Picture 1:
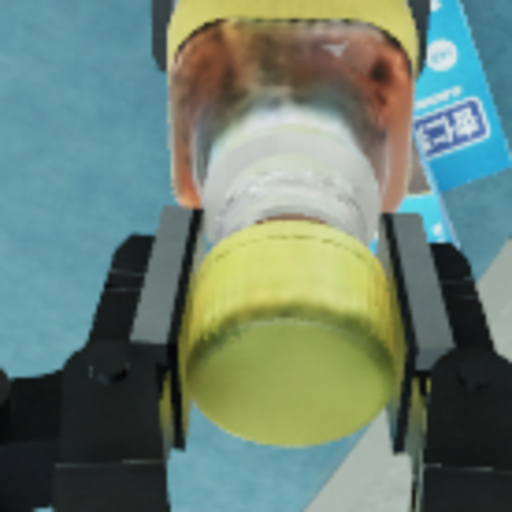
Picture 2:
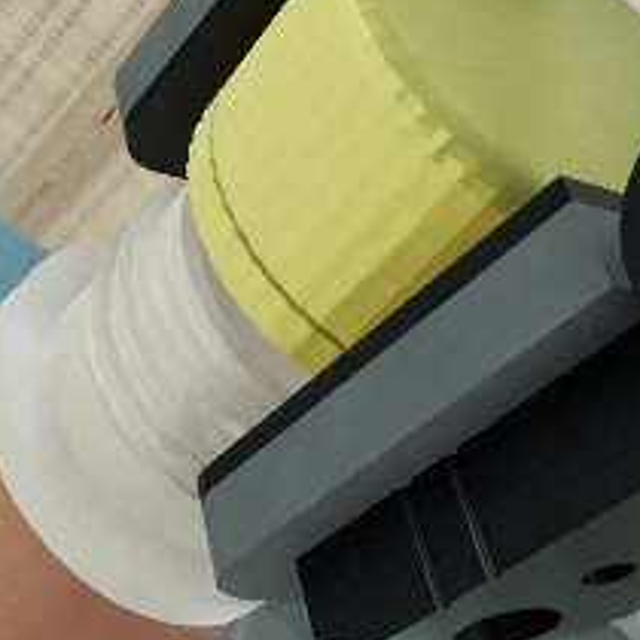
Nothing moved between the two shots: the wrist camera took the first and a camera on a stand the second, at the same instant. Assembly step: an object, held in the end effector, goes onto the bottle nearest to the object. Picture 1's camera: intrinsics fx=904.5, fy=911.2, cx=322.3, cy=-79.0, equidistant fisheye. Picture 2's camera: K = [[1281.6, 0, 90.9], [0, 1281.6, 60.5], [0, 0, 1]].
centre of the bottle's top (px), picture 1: [291, 268]
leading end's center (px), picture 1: [291, 291]
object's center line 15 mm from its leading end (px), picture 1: [290, 359]
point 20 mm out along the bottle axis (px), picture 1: [290, 342]
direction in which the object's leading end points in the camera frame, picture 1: [-0.03, -0.35, 0.94]
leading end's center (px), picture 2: [368, 244]
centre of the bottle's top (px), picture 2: [312, 291]
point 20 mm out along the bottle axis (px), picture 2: [499, 135]
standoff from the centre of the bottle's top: 6.5 mm
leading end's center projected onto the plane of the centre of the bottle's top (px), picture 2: [312, 291]
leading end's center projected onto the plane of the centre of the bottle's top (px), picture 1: [291, 268]

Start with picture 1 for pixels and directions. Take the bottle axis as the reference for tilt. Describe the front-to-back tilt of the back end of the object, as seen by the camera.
Leaning away from the camera

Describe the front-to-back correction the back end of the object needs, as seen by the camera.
Leaning toward the camera
